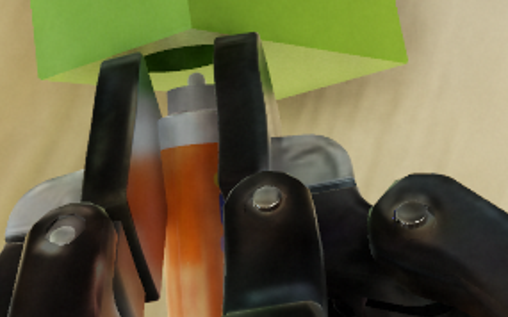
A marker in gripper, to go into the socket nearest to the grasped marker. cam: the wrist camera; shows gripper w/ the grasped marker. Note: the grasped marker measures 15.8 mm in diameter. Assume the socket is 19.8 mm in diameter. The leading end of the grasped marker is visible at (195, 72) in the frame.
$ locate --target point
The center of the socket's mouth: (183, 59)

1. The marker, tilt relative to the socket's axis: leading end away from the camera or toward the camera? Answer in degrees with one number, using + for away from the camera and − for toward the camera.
0
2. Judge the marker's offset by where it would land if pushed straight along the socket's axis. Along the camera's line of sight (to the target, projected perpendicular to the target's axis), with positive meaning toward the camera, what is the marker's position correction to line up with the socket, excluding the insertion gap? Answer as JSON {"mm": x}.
{"mm": -5.0}
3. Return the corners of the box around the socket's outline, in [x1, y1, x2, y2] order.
[129, 44, 236, 72]
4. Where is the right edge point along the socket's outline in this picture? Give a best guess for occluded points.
(237, 51)
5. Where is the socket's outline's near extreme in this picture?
(181, 46)
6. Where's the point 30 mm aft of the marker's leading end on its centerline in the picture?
(210, 249)
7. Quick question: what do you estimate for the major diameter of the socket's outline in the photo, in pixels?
109 px
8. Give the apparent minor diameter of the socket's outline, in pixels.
24 px
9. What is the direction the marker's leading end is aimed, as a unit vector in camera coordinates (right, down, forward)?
[-0.08, -0.94, 0.32]
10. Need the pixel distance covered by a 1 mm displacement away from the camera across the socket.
1.2
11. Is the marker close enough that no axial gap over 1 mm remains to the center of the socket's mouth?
No
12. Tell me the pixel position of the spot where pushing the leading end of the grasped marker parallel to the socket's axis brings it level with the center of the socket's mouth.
(192, 51)
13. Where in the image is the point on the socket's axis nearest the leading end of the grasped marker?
(186, 79)
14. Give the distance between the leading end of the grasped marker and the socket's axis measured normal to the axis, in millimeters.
5.4 mm
